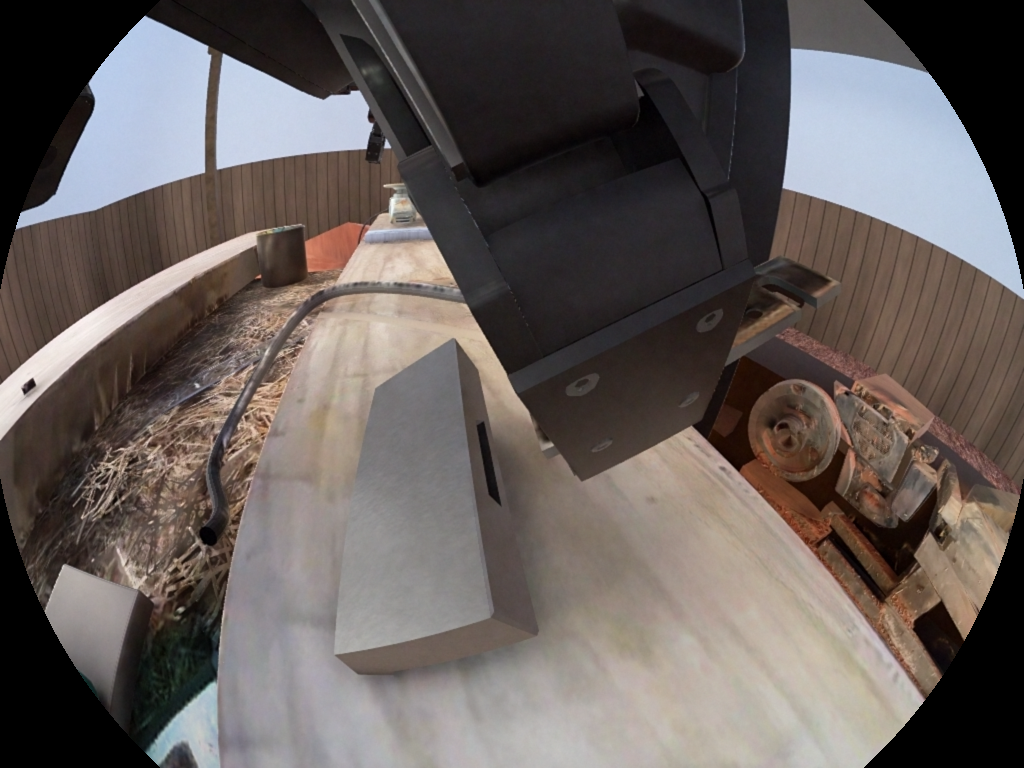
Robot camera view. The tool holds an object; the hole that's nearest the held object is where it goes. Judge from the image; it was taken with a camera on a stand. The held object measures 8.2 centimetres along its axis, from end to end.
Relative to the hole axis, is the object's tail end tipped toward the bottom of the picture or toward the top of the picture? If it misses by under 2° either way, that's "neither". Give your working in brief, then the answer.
Leading end at (530, 414)
50 mm back along its center line: (721, 314)
If it were straight, that would be at (716, 304)
The difference has a component of 10.7 px toward the bottom of the picture
At about 4.33 px/mm, that's 10.7 / 4.33 = 2.5 mm
Its tail end leans asin(2.5 / 50) = 3° that way, so its leading end points toward the top of the picture
Answer: down
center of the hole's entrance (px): (486, 453)
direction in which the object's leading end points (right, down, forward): [-0.88, 0.45, 0.12]
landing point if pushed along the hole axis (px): (480, 442)
